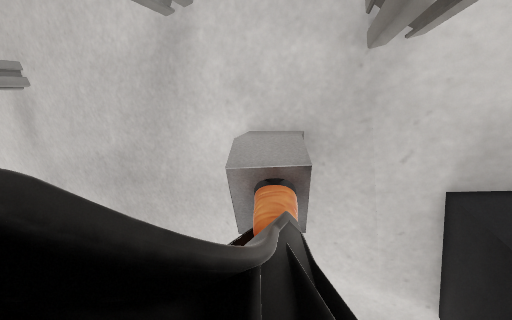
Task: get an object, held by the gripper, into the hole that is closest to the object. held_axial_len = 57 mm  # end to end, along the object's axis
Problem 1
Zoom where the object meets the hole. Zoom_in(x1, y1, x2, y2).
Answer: zoom_in(210, 150, 310, 250)
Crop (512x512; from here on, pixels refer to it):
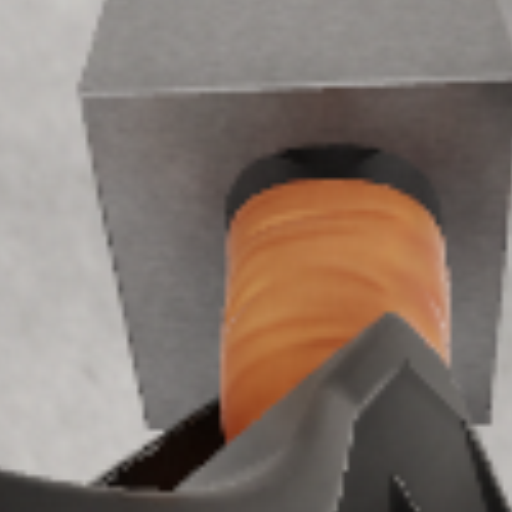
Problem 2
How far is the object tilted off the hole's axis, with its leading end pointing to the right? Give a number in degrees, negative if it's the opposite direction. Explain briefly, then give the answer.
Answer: Leading end at [332, 257]
10 mm back along its center line: [333, 307]
If it were straight, that would be at [336, 310]
The difference has a component of 2.6 px to the left
At about 7.43 px/mm, that's 2.6 / 7.43 = 0.3 mm
Its tail end leans asin(0.3 / 10) = 2° that way, so its leading end points to the right
So: 2
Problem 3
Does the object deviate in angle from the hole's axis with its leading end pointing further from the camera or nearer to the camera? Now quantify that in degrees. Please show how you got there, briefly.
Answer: If it were straight, the object would be seen about 45° from end-on
It's seen about 41° from end-on
Its tail end leans 45 - 41 = 4° nearer to the camera, so its leading end points further from the camera
So: further, 4°
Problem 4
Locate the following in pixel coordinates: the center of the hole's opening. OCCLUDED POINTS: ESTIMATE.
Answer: [329, 228]
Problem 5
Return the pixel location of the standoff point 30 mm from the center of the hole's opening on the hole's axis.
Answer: [338, 398]
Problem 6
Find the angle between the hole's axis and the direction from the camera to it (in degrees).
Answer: 43°
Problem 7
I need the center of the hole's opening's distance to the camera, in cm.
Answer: 15.0 cm
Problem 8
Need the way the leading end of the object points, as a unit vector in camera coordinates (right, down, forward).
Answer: [0.08, -0.49, 0.87]
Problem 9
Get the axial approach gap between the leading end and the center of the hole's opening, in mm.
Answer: 5.8 mm
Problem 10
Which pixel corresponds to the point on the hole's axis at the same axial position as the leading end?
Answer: [331, 256]
